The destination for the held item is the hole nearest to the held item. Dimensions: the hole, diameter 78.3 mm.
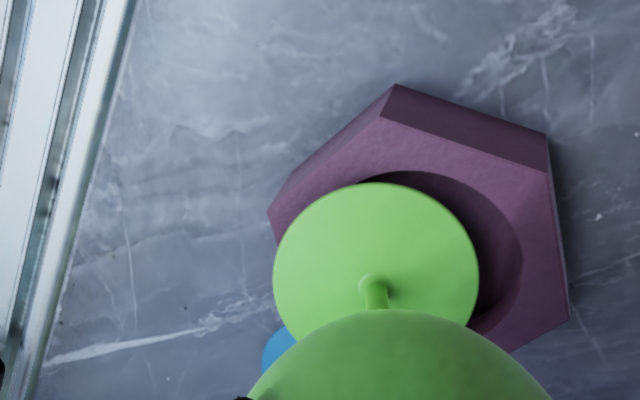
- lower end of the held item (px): [375, 281]
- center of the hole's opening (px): [415, 265]
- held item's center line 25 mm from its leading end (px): [378, 310]
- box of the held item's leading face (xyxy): [272, 181, 478, 372]
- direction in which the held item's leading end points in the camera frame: [0.04, -0.28, 0.96]
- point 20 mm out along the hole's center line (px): [407, 295]
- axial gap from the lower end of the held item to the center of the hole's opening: 12 mm
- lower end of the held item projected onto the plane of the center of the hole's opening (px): [381, 263]
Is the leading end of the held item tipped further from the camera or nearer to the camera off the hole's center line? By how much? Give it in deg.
14° further
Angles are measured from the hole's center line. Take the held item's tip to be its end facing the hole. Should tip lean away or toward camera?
toward
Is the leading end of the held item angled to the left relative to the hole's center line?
yes
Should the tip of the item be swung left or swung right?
It should be swung right.
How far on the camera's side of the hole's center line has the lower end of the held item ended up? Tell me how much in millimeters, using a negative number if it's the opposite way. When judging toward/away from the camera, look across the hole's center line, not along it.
-3
